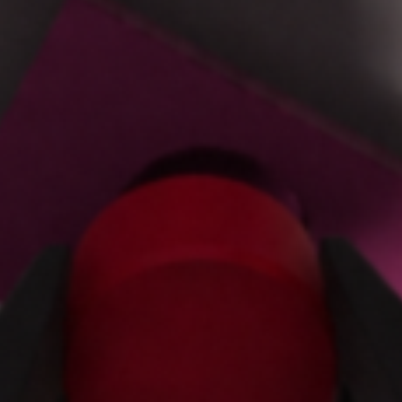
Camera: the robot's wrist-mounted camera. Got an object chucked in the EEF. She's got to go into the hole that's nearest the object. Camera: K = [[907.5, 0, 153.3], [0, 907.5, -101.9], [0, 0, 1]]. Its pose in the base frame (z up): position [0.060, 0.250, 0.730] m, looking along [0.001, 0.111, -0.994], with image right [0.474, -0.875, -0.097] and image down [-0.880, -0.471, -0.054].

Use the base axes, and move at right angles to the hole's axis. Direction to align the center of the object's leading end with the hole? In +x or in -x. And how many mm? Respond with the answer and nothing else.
5.3 mm -x

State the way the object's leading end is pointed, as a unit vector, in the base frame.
[0.22, 0.21, -0.95]

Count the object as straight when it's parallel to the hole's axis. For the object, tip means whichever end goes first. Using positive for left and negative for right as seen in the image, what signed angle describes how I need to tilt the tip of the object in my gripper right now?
-7.0°

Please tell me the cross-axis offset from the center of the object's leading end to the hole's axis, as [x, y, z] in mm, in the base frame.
[-5.3, -3.2, 0.0]

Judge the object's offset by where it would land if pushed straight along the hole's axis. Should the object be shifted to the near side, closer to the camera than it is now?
No

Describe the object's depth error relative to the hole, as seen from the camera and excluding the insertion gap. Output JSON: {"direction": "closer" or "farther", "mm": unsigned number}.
{"direction": "closer", "mm": 6.1}

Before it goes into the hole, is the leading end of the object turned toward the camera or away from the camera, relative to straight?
toward

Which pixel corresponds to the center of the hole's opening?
(208, 252)

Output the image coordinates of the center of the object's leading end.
(195, 288)

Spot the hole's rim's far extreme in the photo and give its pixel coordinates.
(194, 358)

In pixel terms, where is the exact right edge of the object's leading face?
(320, 299)

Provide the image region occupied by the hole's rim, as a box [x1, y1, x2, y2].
[105, 147, 312, 359]

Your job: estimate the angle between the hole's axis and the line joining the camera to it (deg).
18.3

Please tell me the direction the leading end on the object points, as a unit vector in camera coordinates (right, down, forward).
[0.01, -0.24, 0.97]

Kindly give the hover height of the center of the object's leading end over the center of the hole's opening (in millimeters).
31.5

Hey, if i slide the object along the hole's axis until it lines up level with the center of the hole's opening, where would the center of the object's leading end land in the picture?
(205, 211)
